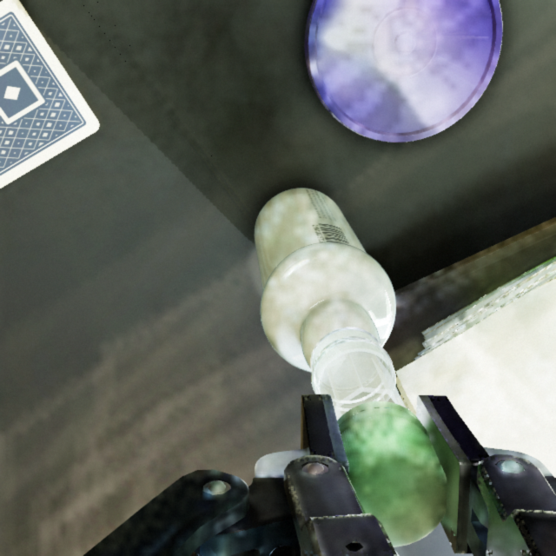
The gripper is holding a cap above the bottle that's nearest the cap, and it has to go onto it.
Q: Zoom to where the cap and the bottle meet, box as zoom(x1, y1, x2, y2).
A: zoom(230, 330, 450, 550)
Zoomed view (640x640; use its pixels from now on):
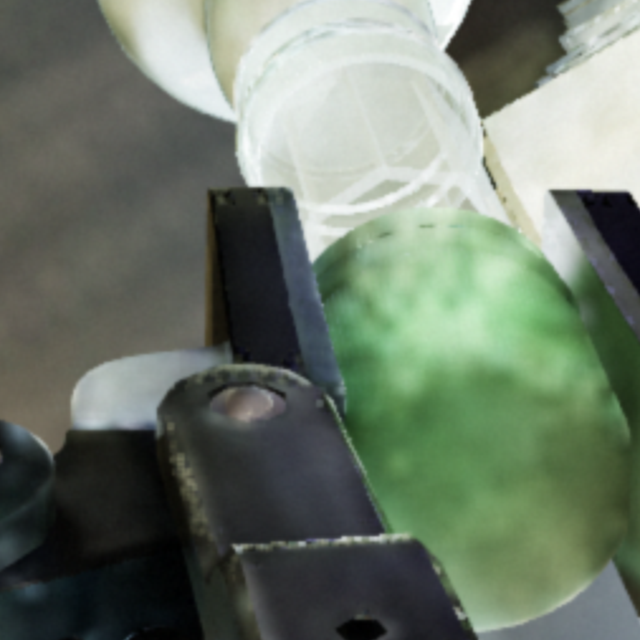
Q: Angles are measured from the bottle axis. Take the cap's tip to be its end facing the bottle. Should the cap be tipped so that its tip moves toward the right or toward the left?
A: Its tip should move toward the left.
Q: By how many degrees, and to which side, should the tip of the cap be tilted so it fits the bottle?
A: 1.7° to the left
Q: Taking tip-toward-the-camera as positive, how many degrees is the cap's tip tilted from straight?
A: -6.2 degrees
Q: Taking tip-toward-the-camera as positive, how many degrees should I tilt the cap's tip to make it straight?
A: 6.2 degrees
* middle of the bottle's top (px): [402, 259]
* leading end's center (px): [426, 335]
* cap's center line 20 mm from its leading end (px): [469, 478]
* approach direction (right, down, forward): [-0.09, -0.38, 0.92]
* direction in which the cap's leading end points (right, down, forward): [-0.02, -0.30, 0.95]
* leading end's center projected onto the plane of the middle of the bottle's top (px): [399, 261]
